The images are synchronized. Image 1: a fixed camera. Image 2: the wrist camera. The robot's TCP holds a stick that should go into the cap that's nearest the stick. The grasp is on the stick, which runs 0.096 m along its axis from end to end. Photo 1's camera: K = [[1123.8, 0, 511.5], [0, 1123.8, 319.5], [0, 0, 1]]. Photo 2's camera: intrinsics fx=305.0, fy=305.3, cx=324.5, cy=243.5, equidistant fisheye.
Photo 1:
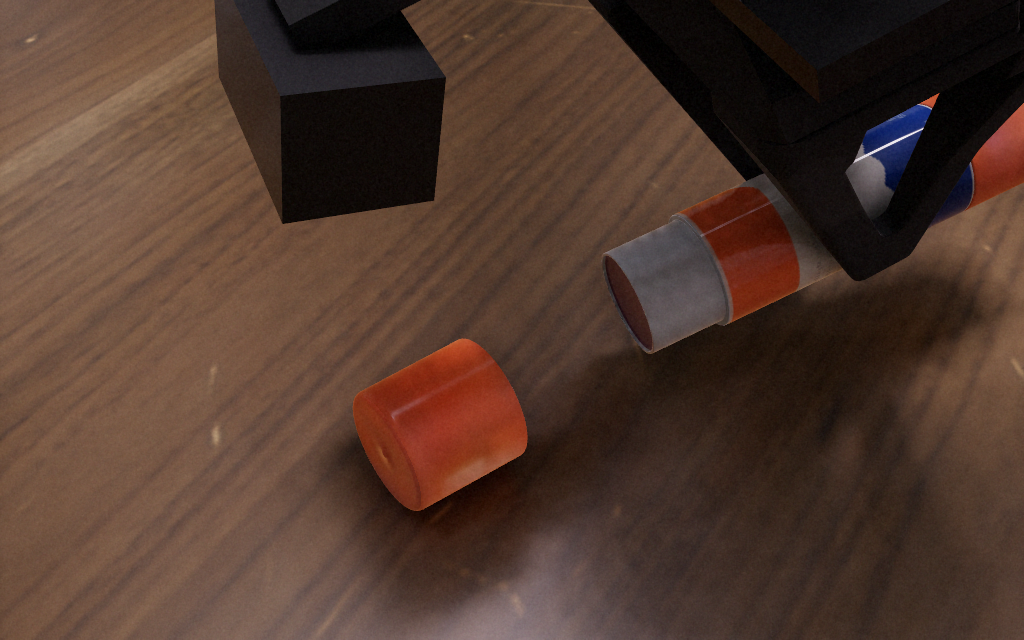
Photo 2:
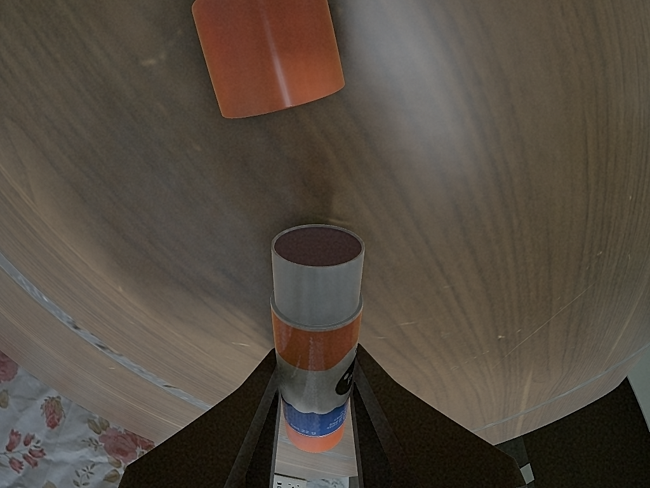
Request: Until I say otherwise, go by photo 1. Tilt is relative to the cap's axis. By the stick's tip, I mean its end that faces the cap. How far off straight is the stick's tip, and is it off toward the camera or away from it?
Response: 17°, away from the camera
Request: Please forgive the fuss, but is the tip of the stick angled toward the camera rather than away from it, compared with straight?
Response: No
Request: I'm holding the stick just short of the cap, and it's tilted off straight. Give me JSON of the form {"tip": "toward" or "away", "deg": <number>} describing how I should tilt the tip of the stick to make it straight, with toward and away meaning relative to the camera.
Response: {"tip": "toward", "deg": 17}
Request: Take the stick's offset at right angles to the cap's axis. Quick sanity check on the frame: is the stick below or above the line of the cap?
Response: Above
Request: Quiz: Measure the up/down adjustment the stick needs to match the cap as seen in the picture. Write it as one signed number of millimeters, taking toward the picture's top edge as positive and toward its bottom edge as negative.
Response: -4 mm
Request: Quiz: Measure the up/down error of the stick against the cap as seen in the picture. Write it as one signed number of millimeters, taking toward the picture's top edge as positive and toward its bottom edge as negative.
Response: +4 mm
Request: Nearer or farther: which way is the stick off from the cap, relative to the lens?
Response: Nearer
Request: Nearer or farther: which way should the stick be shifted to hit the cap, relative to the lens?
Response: Farther
